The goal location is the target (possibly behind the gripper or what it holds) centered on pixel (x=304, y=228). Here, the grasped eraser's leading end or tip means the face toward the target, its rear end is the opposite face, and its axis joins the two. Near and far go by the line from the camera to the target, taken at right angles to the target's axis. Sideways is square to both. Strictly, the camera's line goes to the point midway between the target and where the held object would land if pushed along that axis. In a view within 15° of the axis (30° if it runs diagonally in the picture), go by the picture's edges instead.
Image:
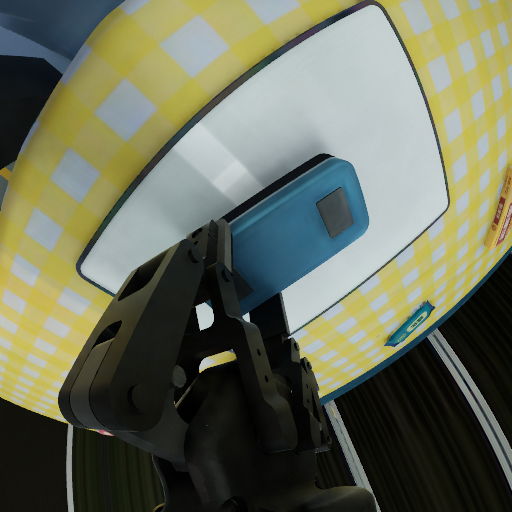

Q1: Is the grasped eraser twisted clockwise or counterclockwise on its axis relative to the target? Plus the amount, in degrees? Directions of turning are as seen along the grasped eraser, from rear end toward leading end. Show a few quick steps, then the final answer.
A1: Across its leading end, its midline runs from (200, 279) to (342, 183)
Matched to the target, that would run from (210, 287) to (336, 171)
So it's rolled about 11° clockwise
Answer: 11° clockwise

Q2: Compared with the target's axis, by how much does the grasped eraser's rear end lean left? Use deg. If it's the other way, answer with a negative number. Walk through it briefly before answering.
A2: Leading end at (271, 230)
20 mm back along its center line: (284, 246)
If it were straight, that would be at (282, 248)
The difference has a component of 3.1 px right
At about 1.77 px/mm, that's 3.1 / 1.77 = 1.8 mm
Its rear end leans asin(1.8 / 20) = 5° that way, so its leading end points left
Answer: -5

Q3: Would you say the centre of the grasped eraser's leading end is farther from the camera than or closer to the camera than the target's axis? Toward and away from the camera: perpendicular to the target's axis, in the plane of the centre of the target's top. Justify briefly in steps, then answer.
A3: Leading end at (271, 230), target at (304, 228)
Gap along the axis ≈ 24.5 mm
Pushed straight on, it lands at (262, 212)
Its miss has a component of 36.9 px closer to the camera
Scale that way ≈ 1.1 px/mm
Offset = 36.9 / 1.1 = 33.5 mm
Answer: Closer

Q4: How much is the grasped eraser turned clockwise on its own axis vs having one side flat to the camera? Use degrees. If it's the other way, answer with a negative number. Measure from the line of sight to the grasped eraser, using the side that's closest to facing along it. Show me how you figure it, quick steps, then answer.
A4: Across its leading end, its midline runs from (200, 279) to (342, 183)
Square to the camera, that would run from (204, 282) to (340, 178)
So it's rolled about 4° clockwise
Answer: 4
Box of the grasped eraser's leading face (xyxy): [172, 147, 353, 301]
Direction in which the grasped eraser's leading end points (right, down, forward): [-0.29, -0.53, 0.79]
